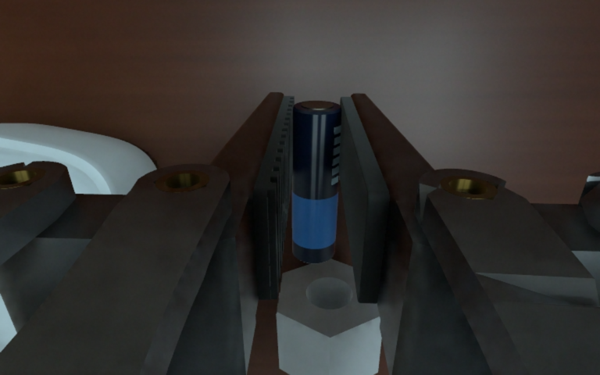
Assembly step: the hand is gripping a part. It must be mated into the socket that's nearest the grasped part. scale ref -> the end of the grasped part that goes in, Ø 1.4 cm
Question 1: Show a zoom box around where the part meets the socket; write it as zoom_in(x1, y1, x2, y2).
zoom_in(190, 120, 440, 370)
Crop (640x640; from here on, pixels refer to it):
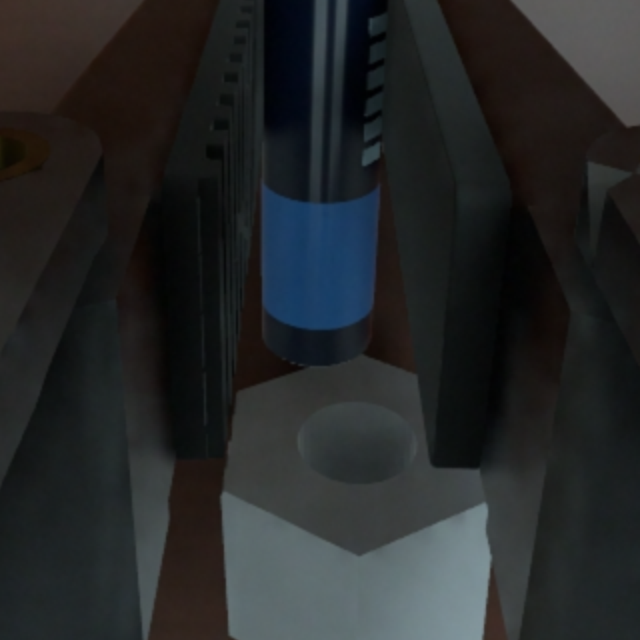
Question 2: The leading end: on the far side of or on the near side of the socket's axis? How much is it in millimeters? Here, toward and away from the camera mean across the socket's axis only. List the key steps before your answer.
Leading end at (316, 345), socket at (357, 440)
Gap along the axis ≈ 10.4 mm
Pushed straight in, it lands at (316, 409)
Its miss has a component of 30.4 px to the far side
Scale that way ≈ 5.15 px/mm
Offset = 30.4 / 5.15 = 5.9 mm
Answer: Far side, 5.9 mm
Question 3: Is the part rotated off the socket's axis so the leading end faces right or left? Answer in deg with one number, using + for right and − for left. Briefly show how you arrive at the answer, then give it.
Leading end at (316, 345)
30 mm back along its center line: (322, 132)
If it were straight, that would be at (315, 134)
The difference has a component of 6.2 px right
At about 8.64 px/mm, that's 6.2 / 8.64 = 0.7 mm
Its back end leans asin(0.7 / 30) = 1° that way, so its leading end points left
Answer: -1
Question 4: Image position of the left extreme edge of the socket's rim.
(297, 439)
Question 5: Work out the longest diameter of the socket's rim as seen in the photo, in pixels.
119 px
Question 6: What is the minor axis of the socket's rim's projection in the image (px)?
82 px
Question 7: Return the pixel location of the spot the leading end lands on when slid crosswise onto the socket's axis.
(358, 375)
